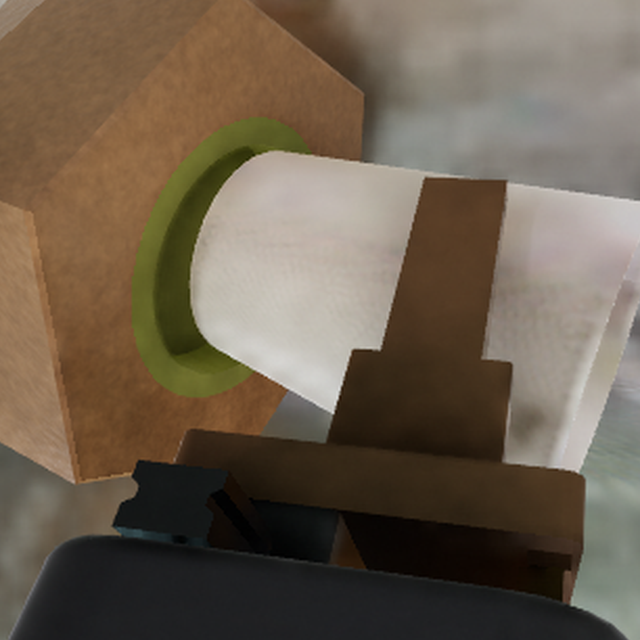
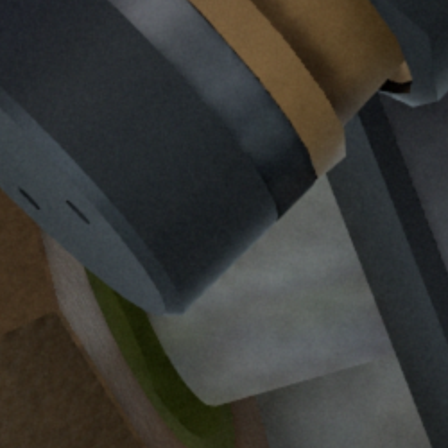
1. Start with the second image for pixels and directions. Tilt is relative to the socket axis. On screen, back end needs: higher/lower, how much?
Higher, 2°

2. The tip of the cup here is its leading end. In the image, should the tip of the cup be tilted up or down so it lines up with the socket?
down

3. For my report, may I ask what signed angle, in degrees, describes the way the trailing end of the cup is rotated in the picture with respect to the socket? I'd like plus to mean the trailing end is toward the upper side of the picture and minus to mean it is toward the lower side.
-2°

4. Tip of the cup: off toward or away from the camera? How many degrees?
Toward, 2°

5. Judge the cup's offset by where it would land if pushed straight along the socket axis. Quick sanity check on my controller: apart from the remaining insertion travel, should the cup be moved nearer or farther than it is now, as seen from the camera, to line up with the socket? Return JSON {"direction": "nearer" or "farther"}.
{"direction": "nearer"}

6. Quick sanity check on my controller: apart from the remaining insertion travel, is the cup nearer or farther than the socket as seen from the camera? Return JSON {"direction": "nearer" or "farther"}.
{"direction": "farther"}

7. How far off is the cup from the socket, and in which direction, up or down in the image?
1 mm up
